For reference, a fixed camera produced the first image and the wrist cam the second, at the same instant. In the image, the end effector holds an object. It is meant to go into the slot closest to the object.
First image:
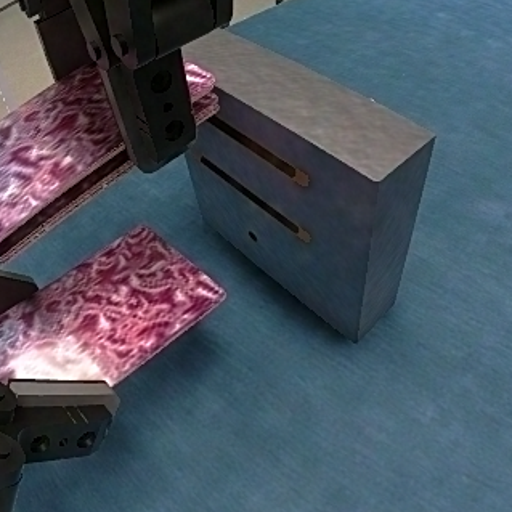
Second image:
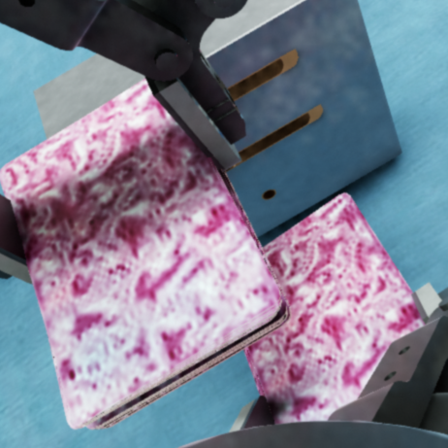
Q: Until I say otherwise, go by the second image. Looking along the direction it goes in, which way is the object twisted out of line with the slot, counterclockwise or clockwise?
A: It's twisted 5° counterclockwise out of line.
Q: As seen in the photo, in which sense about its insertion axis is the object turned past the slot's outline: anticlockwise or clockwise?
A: anticlockwise
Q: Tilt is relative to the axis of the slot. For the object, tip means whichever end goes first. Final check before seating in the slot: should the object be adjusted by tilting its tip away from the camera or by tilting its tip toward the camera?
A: It should be adjusted by tilting its tip 9° toward the camera.
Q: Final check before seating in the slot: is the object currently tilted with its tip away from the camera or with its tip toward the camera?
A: It is tilted with its tip 9° away from the camera.
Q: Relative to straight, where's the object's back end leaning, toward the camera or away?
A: It's leaning toward the camera.
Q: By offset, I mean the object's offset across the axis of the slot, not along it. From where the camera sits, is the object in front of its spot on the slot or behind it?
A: behind
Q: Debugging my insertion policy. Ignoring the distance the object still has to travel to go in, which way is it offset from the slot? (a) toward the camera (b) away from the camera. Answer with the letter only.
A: b
